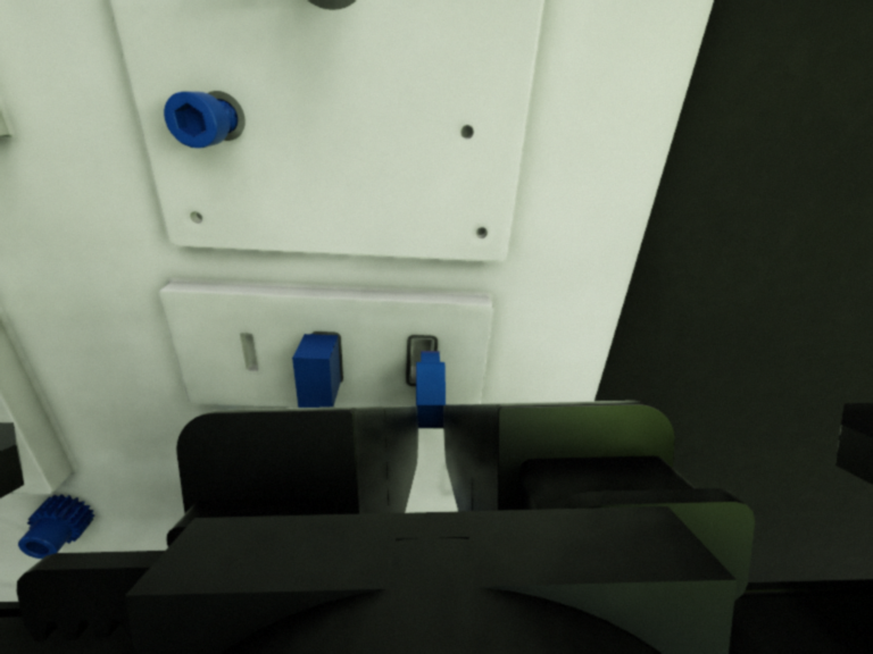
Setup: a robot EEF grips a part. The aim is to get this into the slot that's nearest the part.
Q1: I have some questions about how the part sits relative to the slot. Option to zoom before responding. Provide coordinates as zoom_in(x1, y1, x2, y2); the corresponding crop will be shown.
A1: zoom_in(340, 290, 480, 430)
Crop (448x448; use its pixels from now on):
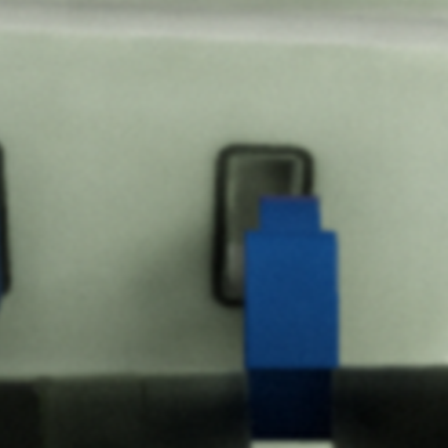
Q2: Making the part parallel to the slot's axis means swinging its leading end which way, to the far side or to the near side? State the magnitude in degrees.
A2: Near side, 1°
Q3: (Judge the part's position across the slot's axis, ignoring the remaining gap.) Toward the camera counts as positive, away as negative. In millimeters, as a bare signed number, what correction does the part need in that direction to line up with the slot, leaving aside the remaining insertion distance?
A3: 1.6
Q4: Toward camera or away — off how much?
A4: 1.6 mm away from the camera.
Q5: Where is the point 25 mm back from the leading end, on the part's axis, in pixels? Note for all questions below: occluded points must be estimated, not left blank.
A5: [291, 400]
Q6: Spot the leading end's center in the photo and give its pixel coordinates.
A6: [287, 262]
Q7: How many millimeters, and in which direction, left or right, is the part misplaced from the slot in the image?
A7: 3.0 mm, right
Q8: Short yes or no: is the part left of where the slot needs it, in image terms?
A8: No
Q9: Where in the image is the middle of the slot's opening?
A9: [261, 229]
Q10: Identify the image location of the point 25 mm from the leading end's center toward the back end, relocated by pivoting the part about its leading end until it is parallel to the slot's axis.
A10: [289, 403]
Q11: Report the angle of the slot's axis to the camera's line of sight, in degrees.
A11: 33°
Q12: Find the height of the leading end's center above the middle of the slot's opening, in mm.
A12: 4.4 mm
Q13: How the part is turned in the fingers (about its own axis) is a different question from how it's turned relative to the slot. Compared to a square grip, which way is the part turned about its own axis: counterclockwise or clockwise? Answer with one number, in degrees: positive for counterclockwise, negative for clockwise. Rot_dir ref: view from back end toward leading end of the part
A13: -3
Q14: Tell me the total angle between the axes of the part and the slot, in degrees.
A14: 1°
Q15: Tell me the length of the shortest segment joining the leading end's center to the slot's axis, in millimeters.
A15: 3.5 mm
